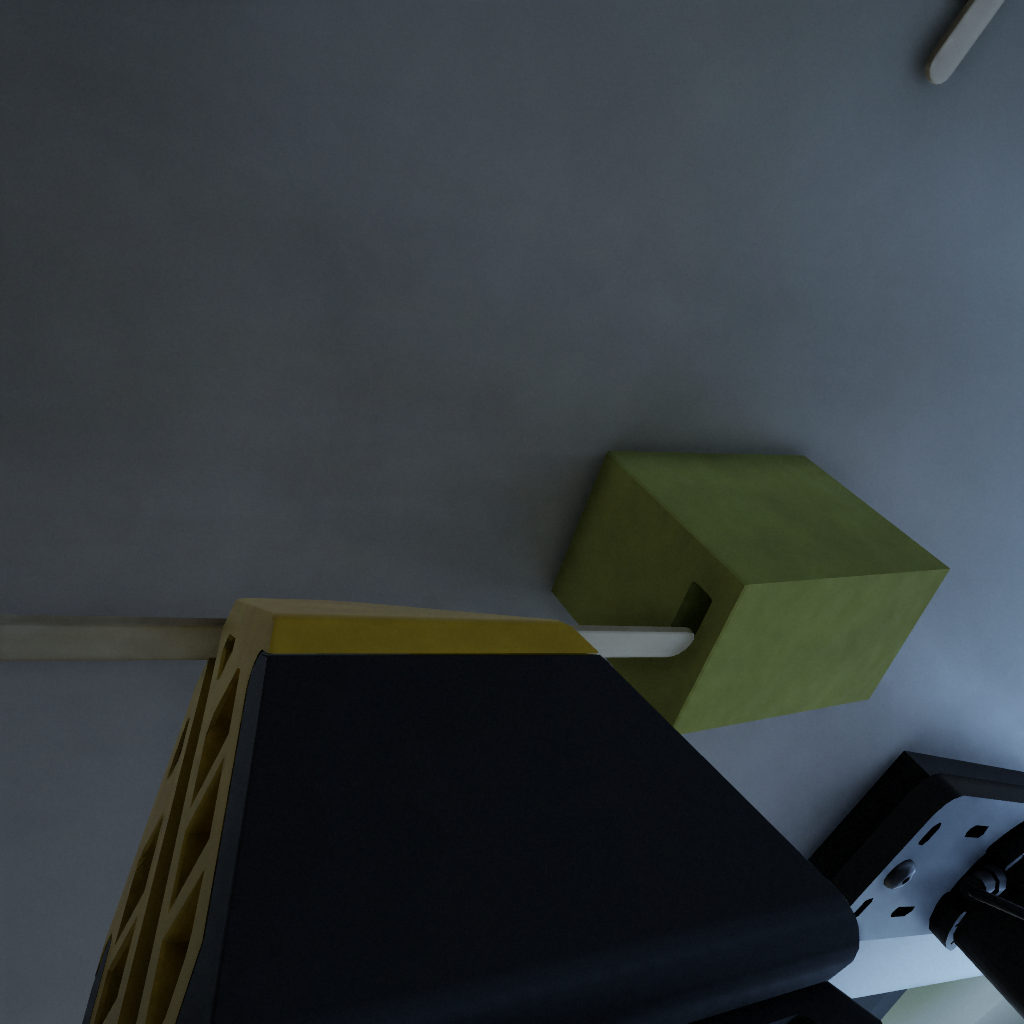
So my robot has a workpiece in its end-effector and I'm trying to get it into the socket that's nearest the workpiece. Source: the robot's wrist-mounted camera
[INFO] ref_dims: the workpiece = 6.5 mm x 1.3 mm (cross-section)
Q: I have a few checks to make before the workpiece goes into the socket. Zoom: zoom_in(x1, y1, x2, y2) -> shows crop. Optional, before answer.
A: zoom_in(550, 550, 760, 760)
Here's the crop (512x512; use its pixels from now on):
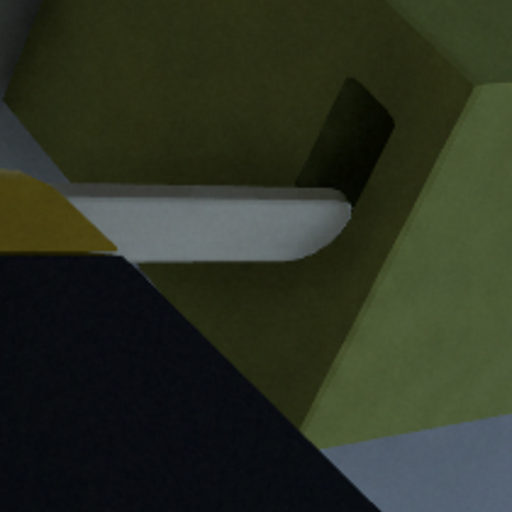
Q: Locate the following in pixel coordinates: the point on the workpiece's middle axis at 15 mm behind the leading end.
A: (177, 224)
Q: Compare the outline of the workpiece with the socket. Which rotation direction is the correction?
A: Counterclockwise
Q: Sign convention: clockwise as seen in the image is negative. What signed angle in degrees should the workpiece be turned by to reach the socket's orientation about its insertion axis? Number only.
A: 10
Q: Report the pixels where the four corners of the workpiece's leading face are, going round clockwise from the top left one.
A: (356, 191), (365, 205), (320, 258), (311, 243)
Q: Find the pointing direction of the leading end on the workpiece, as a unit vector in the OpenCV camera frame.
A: [0.80, 0.08, 0.60]
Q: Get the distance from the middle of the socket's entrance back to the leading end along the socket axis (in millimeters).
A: 1.2 mm
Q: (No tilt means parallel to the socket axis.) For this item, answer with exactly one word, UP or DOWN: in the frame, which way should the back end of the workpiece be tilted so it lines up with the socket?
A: DOWN
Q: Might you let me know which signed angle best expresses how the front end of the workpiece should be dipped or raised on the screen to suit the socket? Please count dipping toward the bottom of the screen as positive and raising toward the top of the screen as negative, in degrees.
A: -5°
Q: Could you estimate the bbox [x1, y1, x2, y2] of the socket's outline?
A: [290, 71, 397, 243]
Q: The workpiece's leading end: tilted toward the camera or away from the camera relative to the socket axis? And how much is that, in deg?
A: away, 4 degrees
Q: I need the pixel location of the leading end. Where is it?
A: (338, 225)
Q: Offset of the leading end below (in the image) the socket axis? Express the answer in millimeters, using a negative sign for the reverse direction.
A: 4.5
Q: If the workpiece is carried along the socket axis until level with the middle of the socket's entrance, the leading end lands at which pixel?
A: (350, 223)
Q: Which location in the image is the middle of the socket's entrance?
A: (342, 157)
